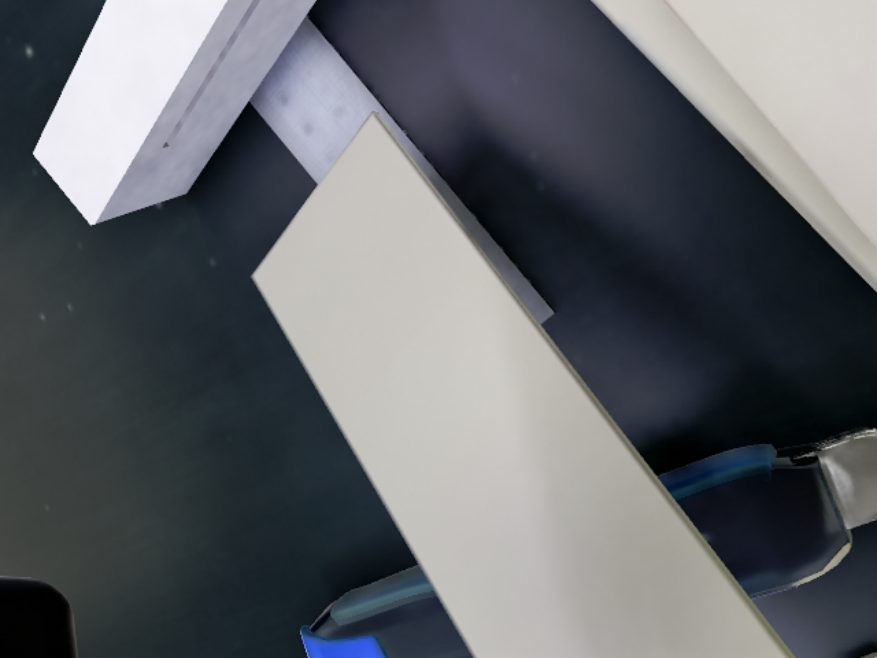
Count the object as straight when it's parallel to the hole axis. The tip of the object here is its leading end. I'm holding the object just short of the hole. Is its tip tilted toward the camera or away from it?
Away from the camera.
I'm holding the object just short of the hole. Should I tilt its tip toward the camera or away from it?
Toward the camera.
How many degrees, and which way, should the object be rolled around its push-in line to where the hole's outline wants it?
11° counterclockwise.
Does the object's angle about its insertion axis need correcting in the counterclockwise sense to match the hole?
Yes.
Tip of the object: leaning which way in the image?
Right
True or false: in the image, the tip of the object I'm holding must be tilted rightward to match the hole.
False
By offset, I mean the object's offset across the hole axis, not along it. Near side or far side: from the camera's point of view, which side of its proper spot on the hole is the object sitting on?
Far side
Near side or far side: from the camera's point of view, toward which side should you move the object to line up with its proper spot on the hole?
Near side
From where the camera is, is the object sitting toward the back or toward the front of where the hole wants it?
back
